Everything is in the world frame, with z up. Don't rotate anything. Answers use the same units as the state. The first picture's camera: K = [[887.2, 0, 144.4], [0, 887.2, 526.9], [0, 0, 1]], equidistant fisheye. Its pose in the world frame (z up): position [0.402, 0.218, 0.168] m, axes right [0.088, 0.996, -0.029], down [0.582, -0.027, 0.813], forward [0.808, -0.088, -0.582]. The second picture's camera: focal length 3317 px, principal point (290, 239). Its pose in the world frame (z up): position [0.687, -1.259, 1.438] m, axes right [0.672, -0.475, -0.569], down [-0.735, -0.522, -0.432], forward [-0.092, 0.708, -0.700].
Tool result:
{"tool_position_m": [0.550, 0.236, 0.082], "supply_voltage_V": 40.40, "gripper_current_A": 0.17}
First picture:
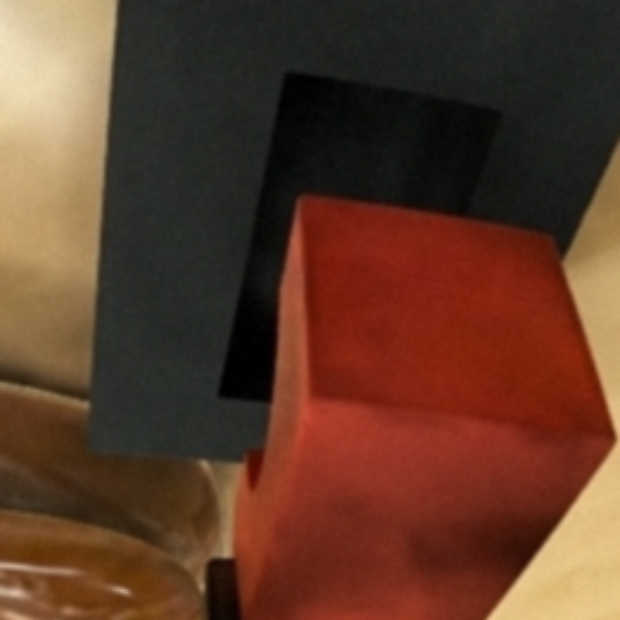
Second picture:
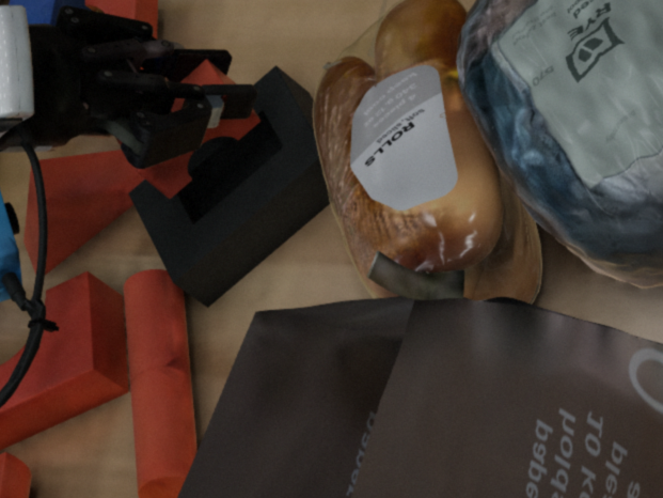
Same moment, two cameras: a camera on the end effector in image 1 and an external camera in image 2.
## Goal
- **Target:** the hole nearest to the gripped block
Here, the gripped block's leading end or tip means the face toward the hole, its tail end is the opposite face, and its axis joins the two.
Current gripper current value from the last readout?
0.17 A

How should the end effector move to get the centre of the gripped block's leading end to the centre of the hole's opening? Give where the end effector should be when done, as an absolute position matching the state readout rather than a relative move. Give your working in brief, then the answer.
Now at [0.550, 0.236, 0.082]
Move by [-0.003, -0.001, -0.029]
x: 0.550 - 0.003 = 0.547
y: 0.236 - 0.001 = 0.235
z: 0.082 - 0.029 = 0.053
Final answer: [0.547, 0.235, 0.053]
